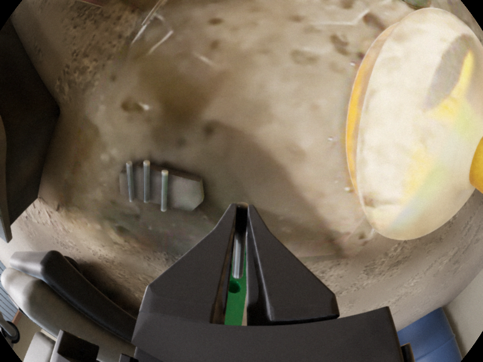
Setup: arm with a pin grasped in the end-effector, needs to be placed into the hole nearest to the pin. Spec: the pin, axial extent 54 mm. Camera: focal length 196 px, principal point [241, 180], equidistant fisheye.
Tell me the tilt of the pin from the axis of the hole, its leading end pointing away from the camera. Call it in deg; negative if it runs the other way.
-16.4
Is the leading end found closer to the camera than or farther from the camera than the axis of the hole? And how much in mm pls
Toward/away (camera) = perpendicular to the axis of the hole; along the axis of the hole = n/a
0.3 mm closer
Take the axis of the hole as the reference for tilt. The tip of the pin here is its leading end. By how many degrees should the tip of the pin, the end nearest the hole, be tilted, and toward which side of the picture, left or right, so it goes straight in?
15.3° to the left
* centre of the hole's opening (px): [233, 286]
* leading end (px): [237, 276]
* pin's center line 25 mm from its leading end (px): [239, 246]
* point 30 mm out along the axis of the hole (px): [243, 265]
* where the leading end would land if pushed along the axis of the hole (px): [232, 286]
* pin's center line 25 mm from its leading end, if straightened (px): [246, 255]
